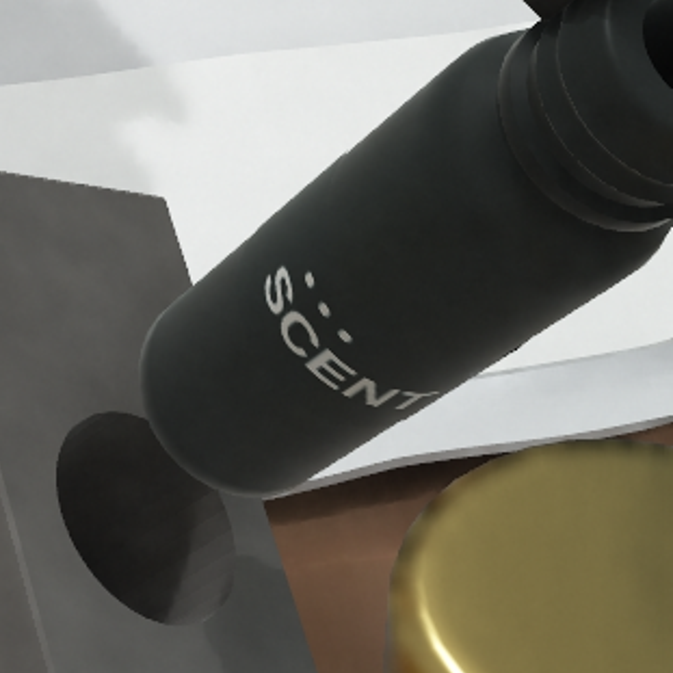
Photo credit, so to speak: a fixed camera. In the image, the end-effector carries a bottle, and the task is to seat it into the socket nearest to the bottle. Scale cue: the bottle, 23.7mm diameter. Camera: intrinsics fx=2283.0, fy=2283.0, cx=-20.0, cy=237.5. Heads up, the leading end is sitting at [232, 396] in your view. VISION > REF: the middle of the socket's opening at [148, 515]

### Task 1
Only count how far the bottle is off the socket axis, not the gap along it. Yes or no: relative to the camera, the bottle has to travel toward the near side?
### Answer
Yes
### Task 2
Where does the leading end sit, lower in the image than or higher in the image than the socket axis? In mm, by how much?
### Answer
Higher, 5.8 mm
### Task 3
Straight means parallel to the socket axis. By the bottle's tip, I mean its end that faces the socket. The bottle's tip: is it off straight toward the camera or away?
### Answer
Away, by 19°.
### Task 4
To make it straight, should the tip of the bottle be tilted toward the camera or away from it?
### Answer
The tip should be tilted 19° toward the camera.
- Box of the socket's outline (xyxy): [56, 411, 235, 625]
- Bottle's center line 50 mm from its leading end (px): [483, 210]
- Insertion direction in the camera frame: [-0.59, 0.49, 0.64]
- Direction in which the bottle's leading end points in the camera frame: [-0.35, 0.39, 0.85]
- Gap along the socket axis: 13.3 mm
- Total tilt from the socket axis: 19°
